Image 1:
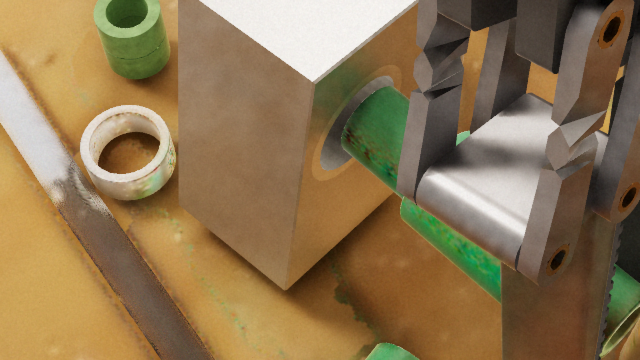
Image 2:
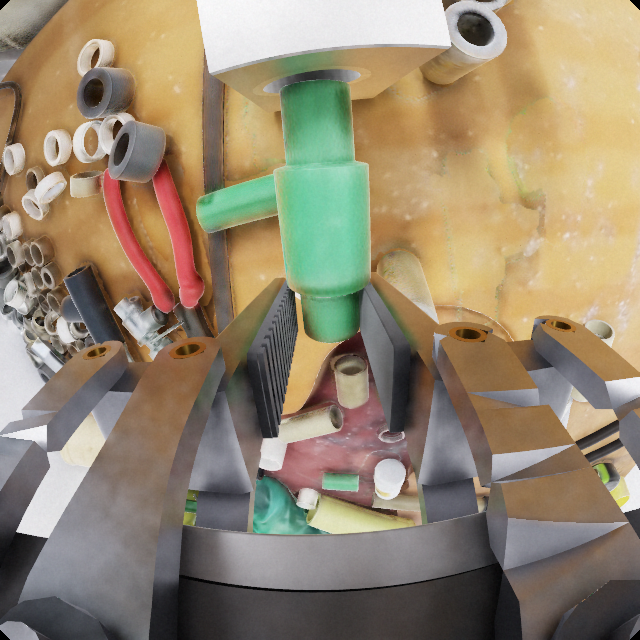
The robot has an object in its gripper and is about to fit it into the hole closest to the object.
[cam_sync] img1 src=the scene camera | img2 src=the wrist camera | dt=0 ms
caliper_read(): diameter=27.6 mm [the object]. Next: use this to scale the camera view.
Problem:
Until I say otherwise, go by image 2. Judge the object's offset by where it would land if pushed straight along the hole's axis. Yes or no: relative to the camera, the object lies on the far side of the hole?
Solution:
No
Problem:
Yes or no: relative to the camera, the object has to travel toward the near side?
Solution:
No
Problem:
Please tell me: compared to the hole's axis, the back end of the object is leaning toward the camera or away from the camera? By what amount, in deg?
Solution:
1° toward
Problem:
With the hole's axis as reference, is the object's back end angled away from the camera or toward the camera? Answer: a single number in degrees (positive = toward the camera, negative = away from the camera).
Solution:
+1
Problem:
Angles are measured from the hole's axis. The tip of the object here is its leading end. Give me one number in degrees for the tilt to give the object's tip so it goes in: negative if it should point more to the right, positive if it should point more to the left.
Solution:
+5°
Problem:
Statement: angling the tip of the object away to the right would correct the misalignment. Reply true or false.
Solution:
false
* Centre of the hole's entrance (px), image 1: (357, 123)
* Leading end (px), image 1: (368, 117)
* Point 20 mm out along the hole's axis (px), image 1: (419, 168)
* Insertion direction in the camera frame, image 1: [-0.75, -0.57, 0.34]
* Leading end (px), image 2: (314, 86)
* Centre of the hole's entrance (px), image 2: (311, 81)
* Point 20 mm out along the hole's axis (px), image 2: (322, 142)
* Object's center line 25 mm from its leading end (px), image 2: (320, 168)
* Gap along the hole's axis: 2.6 mm
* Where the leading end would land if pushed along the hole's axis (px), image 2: (313, 78)
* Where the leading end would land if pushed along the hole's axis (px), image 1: (360, 112)
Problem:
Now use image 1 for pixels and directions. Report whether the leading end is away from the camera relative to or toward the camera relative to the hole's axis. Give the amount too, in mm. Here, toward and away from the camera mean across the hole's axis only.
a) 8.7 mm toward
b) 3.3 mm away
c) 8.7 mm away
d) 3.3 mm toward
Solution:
d
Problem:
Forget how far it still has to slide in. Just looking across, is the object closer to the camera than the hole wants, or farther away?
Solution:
closer
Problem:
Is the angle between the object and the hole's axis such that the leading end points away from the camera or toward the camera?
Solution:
Away
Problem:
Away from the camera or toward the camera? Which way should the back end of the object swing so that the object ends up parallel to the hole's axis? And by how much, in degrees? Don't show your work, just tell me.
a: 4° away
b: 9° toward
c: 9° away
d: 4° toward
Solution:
a
